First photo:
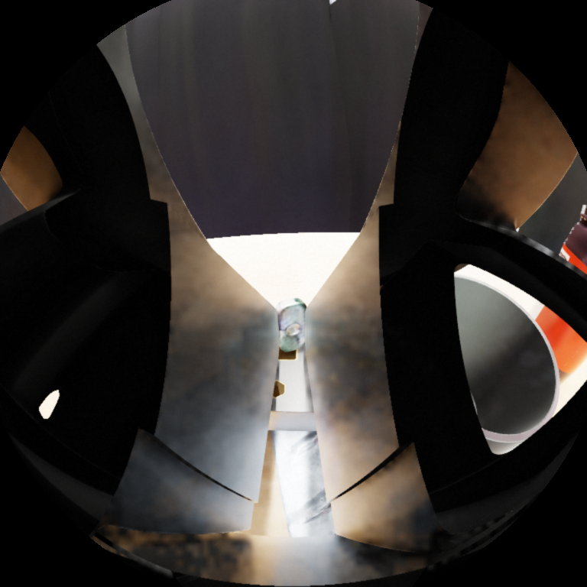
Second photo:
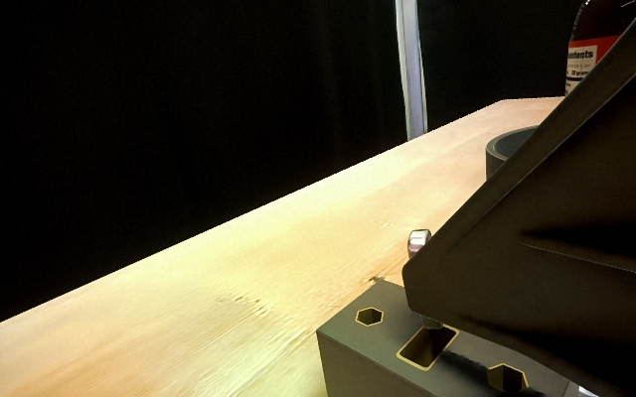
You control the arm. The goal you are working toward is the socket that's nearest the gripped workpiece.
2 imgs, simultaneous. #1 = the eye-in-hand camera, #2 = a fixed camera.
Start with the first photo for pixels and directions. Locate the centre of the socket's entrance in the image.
(279, 352)
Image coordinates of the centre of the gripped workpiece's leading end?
(292, 347)
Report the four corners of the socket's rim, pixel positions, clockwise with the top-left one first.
(263, 345), (296, 345), (295, 359), (261, 359)
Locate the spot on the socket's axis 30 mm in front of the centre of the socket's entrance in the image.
(272, 305)
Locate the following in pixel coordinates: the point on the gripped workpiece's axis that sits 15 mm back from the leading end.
(291, 322)
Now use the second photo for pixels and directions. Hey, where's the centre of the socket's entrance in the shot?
(428, 342)
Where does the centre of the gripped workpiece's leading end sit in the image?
(435, 321)
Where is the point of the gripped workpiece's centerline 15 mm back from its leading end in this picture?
(425, 270)
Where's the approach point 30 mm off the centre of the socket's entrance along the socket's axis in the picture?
(421, 238)
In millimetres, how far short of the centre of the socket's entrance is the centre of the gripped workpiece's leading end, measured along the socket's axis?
2.1 mm
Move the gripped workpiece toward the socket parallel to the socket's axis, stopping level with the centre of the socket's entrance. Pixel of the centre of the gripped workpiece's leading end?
(435, 328)
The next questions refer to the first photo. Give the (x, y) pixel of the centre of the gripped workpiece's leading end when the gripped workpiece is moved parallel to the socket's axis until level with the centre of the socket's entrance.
(292, 350)
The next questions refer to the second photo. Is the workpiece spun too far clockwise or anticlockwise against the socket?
anticlockwise
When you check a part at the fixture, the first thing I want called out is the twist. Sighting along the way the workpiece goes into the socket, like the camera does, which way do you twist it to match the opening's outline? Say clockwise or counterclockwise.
clockwise
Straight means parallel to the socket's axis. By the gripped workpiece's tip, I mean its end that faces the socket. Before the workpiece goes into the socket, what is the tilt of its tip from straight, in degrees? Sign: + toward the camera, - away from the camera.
+5°
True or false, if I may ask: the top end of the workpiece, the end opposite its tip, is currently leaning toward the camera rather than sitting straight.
False
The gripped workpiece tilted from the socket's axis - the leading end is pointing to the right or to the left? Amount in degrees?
7° right
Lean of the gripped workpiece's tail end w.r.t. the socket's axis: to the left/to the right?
left
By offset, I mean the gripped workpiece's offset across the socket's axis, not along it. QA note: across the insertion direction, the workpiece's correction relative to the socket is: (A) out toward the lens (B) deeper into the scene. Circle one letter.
A
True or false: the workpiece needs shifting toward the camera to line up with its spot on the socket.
True
